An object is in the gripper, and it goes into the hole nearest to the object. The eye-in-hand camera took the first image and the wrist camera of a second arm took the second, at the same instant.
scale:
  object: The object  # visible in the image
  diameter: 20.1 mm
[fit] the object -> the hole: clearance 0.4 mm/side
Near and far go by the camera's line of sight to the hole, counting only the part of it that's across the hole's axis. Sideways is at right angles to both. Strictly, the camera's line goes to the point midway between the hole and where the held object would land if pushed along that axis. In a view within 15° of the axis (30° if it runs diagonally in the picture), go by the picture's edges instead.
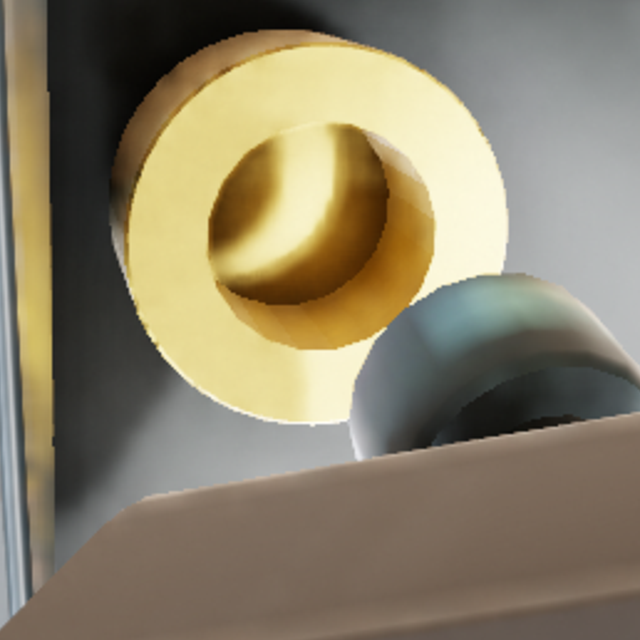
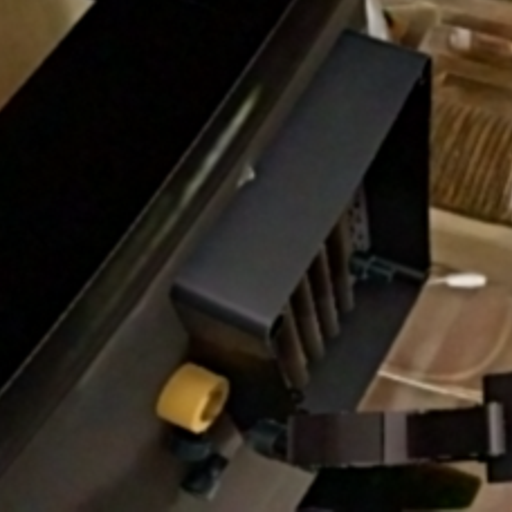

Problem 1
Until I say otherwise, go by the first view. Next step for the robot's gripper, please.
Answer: Tilt the object's tail end 12° up in the image, pivoting on its leading end. Shift the object 5.5 mm left and 6.4 mm up in the image. Then slide it straight in.
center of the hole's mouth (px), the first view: (324, 237)
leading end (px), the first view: (479, 393)
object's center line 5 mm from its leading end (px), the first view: (501, 426)
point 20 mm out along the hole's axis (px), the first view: (374, 283)
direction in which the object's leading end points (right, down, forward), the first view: [-0.31, -0.33, 0.89]
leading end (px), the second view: (257, 434)
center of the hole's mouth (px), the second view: (211, 406)
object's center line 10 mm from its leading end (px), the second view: (274, 441)
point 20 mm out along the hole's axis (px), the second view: (246, 421)
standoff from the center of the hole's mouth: 30.4 mm
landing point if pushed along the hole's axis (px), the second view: (203, 411)
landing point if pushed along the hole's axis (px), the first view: (383, 301)
